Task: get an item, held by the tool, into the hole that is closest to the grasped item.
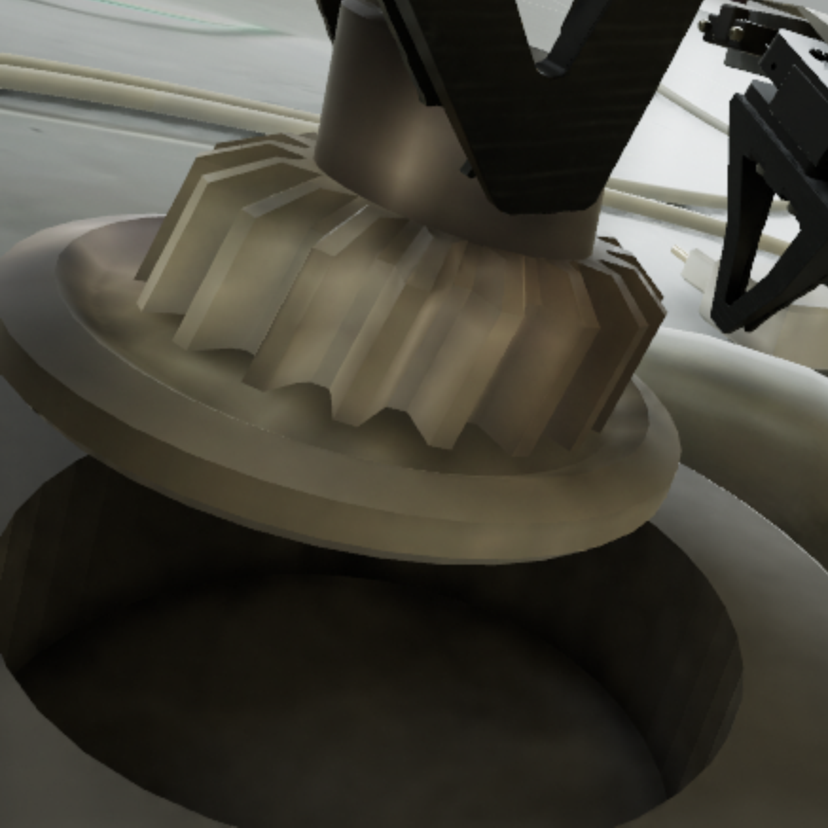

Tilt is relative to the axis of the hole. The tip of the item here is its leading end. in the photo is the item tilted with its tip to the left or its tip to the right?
left
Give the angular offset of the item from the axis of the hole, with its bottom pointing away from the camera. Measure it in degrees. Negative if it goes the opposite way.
-1.5
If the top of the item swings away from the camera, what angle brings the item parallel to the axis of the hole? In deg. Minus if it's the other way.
-1.5
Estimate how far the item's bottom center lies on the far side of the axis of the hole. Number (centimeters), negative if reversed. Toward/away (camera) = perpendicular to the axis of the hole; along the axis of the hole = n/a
1.48
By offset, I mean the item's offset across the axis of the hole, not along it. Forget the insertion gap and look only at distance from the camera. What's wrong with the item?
Too far from the camera.
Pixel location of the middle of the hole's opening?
(409, 579)
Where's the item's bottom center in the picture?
(360, 388)
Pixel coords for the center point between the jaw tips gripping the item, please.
(473, 138)
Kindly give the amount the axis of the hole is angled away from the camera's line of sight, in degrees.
58.2
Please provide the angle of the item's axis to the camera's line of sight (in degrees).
67.3
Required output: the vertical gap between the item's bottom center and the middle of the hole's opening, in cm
1.50
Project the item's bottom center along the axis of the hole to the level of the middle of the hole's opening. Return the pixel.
(330, 495)
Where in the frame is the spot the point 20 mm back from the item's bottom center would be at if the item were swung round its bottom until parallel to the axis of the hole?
(403, 237)
